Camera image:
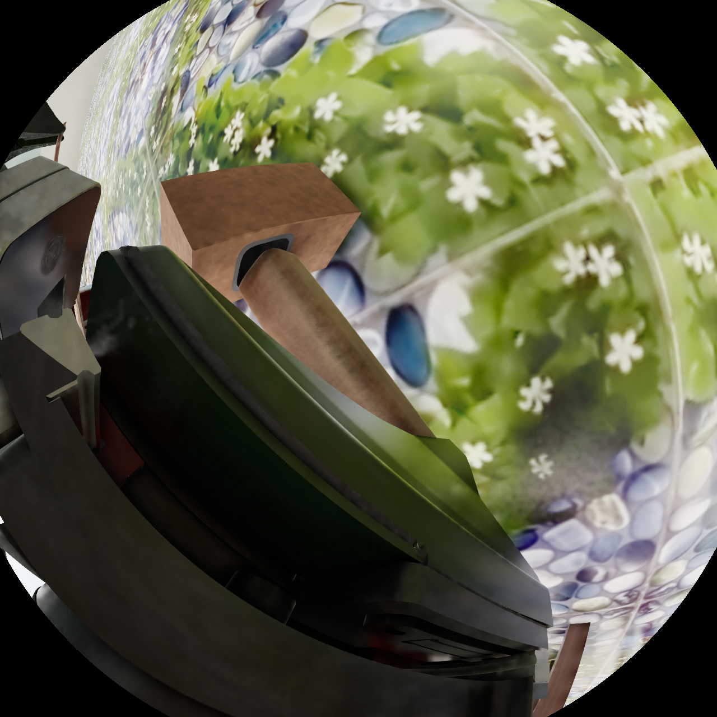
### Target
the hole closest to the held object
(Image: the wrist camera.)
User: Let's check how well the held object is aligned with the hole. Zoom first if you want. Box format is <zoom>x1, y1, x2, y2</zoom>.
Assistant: <zoom>140, 120, 430, 410</zoom>
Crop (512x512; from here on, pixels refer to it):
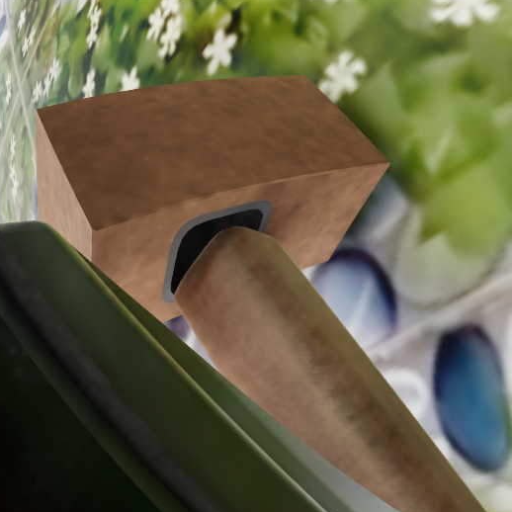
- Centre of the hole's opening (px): [215, 253]
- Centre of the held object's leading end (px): [221, 263]
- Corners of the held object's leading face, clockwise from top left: [222, 219], [274, 237], [221, 300], [167, 293]
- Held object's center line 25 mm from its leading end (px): [264, 325]
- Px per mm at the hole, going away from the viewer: 1.7
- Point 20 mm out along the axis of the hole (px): [251, 305]
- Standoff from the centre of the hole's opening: 0.2 cm
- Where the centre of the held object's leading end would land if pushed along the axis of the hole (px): [218, 259]
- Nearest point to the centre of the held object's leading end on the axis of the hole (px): [218, 257]
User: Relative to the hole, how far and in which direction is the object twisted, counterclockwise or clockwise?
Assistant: It's twisted 31° clockwise.
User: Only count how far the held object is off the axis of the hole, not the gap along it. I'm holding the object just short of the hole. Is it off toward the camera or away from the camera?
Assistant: It's off away from the camera.
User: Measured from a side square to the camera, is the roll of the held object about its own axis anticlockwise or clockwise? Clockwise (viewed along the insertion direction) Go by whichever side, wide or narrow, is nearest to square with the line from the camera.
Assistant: Anticlockwise
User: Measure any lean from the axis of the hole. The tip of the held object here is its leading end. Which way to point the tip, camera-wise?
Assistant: Toward the camera.
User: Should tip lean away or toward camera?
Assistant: toward
